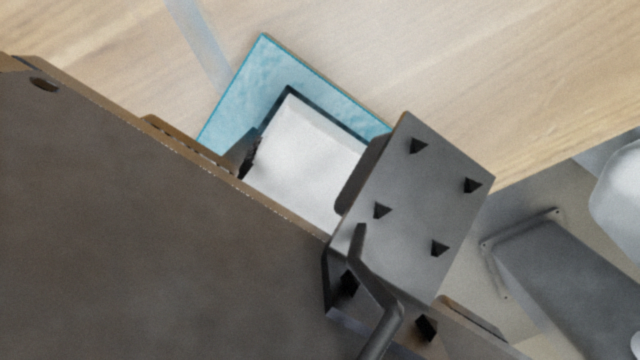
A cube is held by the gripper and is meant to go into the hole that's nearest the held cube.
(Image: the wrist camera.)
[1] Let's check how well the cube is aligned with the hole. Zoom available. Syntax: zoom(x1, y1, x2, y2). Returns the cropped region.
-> zoom(150, 0, 480, 330)
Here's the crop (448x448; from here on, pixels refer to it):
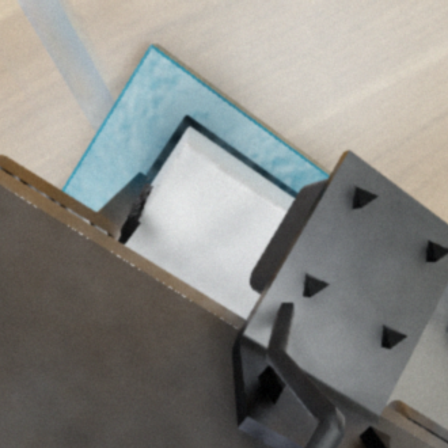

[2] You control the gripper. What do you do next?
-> Tilt the cube's tail end 4.4 degrees away from the camera, pivoting on its leading end. Then push it straight in.
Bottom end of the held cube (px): (210, 231)
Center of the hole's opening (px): (207, 224)
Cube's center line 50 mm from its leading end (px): (214, 272)
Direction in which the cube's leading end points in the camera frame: [-0.07, -0.30, 0.95]
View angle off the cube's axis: 16.3 degrees
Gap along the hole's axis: 9 mm
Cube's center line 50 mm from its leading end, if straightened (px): (212, 282)
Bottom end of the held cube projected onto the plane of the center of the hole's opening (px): (210, 224)
